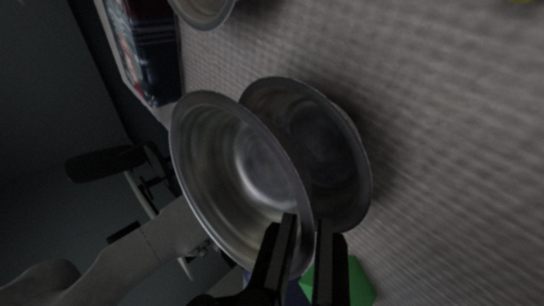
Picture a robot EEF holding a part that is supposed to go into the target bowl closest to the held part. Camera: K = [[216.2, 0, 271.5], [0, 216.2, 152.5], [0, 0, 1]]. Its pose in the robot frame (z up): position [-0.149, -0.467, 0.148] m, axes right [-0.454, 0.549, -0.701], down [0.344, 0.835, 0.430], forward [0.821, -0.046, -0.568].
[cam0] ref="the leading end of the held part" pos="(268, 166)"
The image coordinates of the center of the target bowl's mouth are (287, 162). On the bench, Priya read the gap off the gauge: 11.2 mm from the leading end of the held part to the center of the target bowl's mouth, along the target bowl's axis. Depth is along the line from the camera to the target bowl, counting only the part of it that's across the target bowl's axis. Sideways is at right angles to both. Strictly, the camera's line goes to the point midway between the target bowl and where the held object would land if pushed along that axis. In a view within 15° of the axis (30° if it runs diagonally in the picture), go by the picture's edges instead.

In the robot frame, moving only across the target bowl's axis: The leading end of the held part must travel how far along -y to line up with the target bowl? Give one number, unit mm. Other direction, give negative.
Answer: -6

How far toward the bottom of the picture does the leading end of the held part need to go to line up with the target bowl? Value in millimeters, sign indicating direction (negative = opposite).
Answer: 6

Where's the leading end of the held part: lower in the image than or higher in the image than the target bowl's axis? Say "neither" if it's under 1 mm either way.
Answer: higher

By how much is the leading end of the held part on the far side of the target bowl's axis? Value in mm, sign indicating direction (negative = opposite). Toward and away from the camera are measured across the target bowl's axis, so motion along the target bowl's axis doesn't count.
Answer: 9

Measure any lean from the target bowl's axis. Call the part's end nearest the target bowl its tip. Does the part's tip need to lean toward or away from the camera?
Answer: It needs to lean toward the camera.

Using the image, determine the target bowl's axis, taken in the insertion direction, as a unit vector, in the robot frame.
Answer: [0.00, 0.00, -1.00]

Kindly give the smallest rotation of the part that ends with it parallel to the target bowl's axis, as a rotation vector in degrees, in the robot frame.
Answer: [-1, 9, 0]

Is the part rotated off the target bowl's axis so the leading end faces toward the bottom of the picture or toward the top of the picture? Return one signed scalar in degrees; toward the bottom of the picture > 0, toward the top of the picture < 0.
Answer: 1

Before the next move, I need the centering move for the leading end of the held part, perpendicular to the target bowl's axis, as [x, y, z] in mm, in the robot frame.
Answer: [-9.4, 5.8, 0.0]

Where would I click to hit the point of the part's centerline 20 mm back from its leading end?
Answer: (251, 177)

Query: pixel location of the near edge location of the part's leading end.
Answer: (296, 146)

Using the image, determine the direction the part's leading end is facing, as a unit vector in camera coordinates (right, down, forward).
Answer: [0.63, -0.36, 0.69]

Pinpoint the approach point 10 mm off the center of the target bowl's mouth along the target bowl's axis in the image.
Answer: (279, 168)

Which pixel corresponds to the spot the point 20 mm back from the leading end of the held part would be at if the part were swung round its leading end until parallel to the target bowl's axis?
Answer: (249, 178)

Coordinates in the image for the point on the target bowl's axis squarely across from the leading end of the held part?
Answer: (278, 169)

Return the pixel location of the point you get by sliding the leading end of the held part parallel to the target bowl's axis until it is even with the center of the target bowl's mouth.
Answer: (278, 160)
